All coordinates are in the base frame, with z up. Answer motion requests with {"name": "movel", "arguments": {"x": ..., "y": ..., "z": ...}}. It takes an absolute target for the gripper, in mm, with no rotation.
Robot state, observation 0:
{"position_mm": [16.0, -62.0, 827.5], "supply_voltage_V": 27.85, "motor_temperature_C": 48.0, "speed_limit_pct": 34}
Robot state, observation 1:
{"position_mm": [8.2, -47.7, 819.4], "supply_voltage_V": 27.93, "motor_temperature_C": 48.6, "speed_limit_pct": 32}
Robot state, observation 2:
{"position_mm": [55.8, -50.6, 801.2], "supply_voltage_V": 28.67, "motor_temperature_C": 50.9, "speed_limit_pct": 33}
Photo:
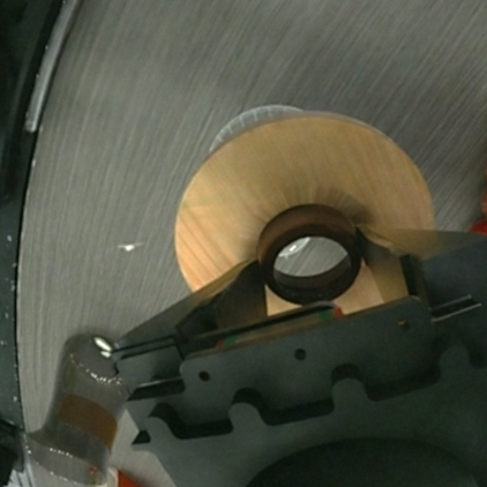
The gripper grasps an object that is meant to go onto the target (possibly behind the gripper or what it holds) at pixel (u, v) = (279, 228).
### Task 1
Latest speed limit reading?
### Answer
33%
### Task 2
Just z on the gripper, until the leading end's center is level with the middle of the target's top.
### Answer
{"name": "movel", "arguments": {"x": 55.8, "y": -50.6, "z": 792.5}}
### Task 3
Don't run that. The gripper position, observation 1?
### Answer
[8.2, -47.7, 819.4]
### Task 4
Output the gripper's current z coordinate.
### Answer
801.2 mm
